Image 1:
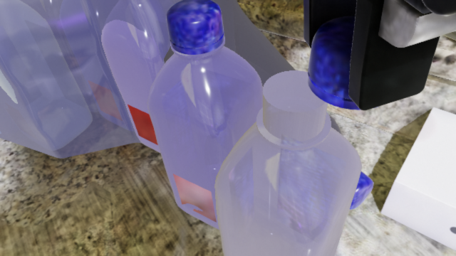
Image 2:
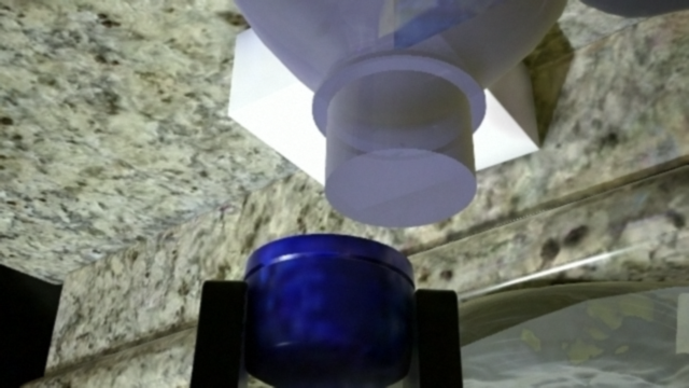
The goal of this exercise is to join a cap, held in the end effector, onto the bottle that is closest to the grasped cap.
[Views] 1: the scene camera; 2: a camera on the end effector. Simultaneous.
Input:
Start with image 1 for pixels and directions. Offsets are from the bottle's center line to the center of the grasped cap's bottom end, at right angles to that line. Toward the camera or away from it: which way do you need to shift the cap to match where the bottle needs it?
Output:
Away
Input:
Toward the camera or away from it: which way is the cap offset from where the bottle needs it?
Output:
Toward
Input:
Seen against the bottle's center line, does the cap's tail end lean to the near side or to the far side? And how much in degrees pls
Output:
Near side, 1°
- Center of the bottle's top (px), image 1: (295, 89)
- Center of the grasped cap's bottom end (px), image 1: (350, 81)
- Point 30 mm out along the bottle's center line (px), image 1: (301, 19)
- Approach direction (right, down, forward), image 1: [0.07, 0.71, 0.70]
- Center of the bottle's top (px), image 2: (400, 191)
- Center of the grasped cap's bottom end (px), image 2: (329, 272)
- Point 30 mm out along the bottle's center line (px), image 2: (405, 361)
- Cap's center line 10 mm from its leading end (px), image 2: (327, 324)
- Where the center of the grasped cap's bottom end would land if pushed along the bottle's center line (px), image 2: (330, 232)
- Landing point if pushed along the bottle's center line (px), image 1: (346, 98)
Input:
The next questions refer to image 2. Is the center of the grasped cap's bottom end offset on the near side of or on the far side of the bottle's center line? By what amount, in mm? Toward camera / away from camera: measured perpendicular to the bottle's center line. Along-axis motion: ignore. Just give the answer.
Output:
Far side, 15 mm
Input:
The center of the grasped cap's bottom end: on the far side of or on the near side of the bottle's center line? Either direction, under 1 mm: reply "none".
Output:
Far side
